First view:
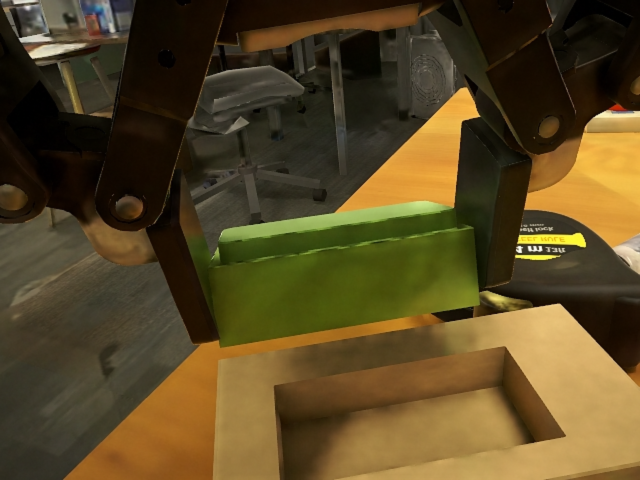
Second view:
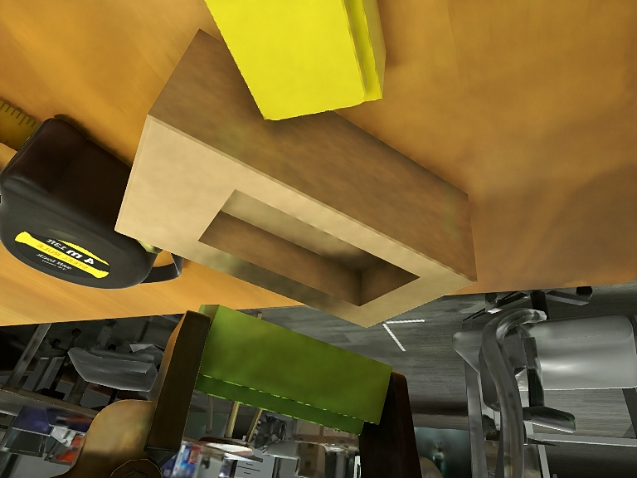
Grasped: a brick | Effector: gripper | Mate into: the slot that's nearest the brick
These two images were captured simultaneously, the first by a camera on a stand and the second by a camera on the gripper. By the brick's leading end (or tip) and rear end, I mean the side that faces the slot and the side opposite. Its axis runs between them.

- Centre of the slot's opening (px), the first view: [406, 408]
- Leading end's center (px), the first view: [343, 308]
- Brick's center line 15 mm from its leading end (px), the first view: [336, 253]
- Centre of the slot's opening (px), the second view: [309, 259]
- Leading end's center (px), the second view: [295, 334]
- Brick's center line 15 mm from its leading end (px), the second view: [281, 378]
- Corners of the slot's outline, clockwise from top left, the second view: [233, 188], [420, 277], [359, 307], [197, 241]
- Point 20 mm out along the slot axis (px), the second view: [298, 317]
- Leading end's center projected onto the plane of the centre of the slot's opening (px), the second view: [302, 293]
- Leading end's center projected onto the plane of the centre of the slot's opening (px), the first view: [347, 355]
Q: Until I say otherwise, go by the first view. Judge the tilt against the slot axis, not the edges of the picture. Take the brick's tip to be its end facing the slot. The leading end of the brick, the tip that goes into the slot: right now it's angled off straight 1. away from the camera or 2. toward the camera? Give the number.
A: 2
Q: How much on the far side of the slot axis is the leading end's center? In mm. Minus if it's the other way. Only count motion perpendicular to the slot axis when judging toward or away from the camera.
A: 21
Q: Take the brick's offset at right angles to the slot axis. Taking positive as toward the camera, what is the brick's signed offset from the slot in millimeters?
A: -21 mm
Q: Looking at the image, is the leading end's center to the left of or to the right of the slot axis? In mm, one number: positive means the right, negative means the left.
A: -14
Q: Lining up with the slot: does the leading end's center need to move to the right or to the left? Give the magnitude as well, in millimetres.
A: 14 mm right
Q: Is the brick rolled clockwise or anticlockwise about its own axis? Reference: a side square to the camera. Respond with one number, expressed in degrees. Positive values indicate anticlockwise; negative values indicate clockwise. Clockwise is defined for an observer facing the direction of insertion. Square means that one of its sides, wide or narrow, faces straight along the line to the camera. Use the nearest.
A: 7
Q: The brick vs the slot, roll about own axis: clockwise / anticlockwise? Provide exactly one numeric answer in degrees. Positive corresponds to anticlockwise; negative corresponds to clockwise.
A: 1
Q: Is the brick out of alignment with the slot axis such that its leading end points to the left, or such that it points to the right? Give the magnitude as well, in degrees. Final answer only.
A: 3° right
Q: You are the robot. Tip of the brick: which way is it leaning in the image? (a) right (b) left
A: a
